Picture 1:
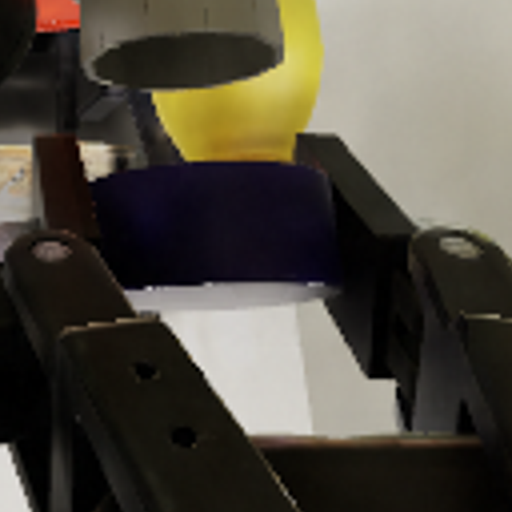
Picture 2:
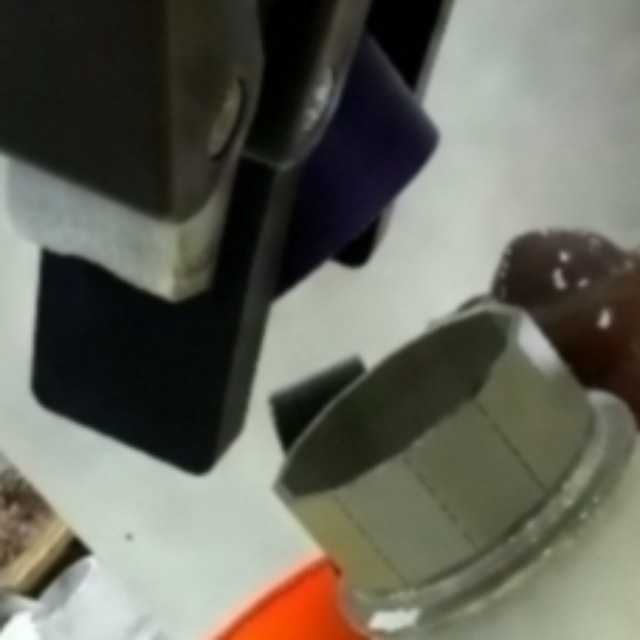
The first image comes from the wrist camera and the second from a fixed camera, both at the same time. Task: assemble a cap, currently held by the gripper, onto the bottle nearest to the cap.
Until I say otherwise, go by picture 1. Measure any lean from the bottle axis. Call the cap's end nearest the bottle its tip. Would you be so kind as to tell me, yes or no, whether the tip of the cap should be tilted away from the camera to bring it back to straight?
No
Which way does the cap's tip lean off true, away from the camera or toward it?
Away
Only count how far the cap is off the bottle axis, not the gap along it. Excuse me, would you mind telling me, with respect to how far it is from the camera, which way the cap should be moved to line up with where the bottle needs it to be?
Farther from the camera
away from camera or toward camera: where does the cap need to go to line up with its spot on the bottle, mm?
away from camera, 2.0 mm
